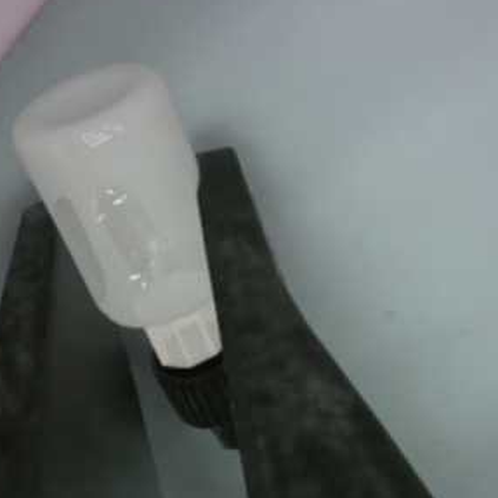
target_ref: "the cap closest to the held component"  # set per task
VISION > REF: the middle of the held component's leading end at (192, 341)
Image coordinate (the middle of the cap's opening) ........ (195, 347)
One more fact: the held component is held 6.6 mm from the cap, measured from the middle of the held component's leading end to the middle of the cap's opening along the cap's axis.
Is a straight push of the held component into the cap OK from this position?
Not yet. Tilt the held component's rear end 4 deg toward the viewer, pivoting on its leading end. Shift the held component 6.3 mm away from the viewer. Then push it straight in.
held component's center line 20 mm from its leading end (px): (144, 234)
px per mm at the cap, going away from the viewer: 3.9
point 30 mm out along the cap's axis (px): (125, 199)
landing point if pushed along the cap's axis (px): (206, 370)
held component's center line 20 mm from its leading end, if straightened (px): (144, 239)
